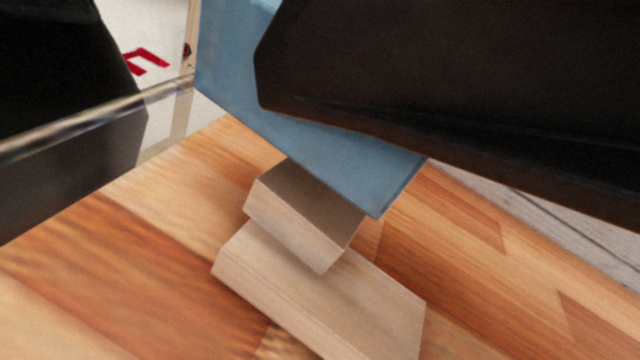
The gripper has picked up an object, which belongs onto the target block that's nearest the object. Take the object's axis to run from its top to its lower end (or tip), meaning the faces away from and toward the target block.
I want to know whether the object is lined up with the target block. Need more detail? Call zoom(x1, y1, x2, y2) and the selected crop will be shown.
zoom(150, 0, 510, 360)
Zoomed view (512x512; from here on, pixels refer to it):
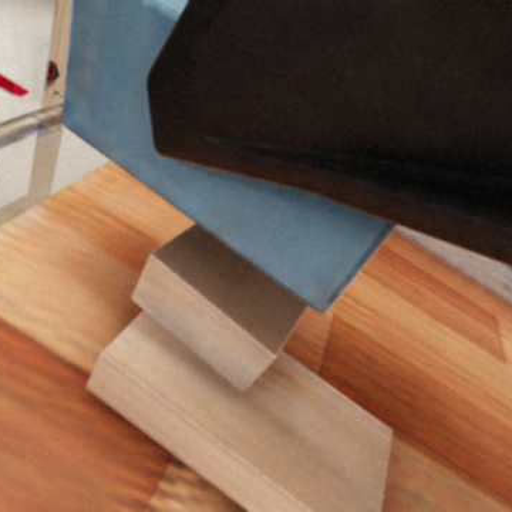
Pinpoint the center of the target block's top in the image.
[248, 266]
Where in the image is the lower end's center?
[222, 189]
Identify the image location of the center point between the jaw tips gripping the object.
[206, 100]
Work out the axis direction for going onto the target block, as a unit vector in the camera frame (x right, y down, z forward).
[-0.42, 0.66, 0.63]
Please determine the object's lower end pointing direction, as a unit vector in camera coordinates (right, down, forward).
[-0.35, 0.69, 0.63]
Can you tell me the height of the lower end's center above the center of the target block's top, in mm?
8.7
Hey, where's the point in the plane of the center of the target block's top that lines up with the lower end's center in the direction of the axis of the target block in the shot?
[206, 220]
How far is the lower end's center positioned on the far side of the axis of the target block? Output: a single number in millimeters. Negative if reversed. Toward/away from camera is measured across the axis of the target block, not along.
6.1
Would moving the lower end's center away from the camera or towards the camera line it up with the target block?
Towards
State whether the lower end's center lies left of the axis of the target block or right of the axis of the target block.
Left
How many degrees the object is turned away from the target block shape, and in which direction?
2° clockwise
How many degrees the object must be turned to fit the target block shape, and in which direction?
2° counterclockwise
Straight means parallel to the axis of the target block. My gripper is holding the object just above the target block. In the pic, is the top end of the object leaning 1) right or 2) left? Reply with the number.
2
